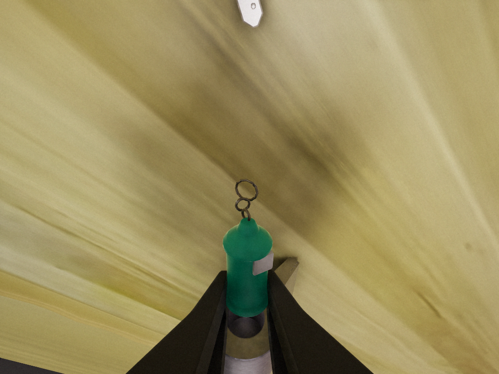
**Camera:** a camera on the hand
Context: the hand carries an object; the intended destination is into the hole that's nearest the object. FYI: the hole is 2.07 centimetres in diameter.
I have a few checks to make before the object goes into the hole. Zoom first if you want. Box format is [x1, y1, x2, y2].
[90, 104, 360, 374]
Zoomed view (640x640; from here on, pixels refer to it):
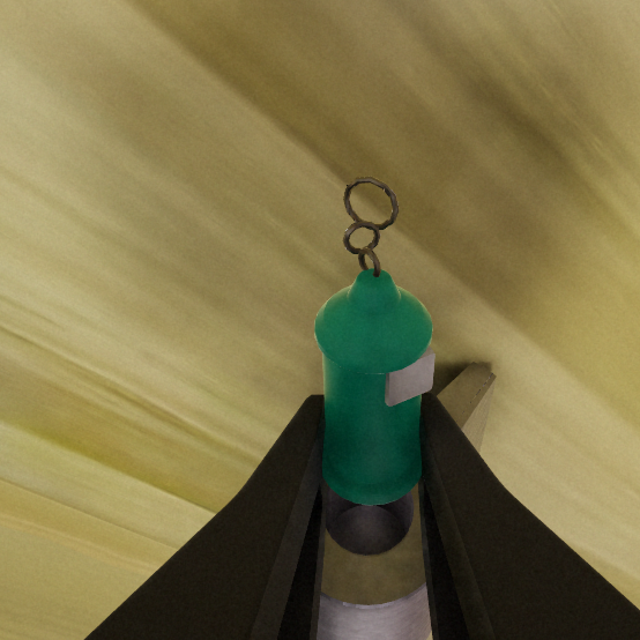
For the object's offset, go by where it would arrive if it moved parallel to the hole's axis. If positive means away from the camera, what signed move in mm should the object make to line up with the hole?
+8.9 mm
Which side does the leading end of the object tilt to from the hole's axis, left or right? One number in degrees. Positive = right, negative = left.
1
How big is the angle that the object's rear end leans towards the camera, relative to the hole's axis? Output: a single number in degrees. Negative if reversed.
-6
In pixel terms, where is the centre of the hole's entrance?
[368, 505]
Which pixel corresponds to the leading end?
[371, 455]
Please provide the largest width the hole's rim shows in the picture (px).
94 px
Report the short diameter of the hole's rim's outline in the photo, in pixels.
92 px
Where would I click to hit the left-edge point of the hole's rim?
[321, 504]
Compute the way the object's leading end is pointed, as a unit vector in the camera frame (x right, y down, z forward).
[-0.01, 0.87, 0.49]
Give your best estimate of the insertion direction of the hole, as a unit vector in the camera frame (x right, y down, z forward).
[-0.02, 0.82, 0.57]
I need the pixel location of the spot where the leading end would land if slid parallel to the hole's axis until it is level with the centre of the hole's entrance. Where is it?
[369, 547]
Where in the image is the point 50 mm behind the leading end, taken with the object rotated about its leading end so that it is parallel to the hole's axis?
[378, 237]
